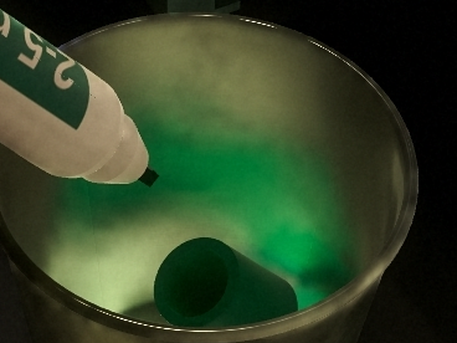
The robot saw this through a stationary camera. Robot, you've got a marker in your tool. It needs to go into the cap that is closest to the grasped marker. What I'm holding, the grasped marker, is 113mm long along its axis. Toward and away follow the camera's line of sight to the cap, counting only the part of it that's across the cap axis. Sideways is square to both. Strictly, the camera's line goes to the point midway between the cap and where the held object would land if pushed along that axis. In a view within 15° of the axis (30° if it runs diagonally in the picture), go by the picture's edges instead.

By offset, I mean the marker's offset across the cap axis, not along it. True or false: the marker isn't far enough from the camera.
True
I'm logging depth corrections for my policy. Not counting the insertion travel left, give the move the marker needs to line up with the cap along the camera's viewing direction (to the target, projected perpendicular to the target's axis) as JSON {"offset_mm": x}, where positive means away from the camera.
{"offset_mm": 1.0}
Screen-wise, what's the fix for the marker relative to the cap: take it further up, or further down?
Take it further down on the screen.
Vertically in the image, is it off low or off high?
High
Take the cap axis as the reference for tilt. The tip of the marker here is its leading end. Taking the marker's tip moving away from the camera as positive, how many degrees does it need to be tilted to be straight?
4°
